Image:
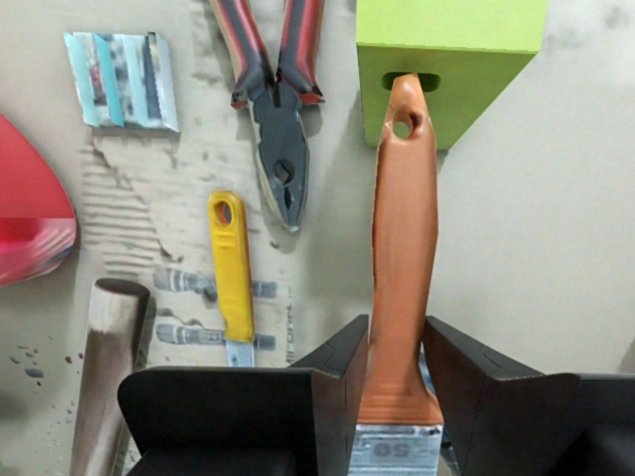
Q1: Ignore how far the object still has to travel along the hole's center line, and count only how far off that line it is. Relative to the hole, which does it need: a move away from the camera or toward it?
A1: away
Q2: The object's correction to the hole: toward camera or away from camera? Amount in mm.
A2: Away from camera, 11 mm.
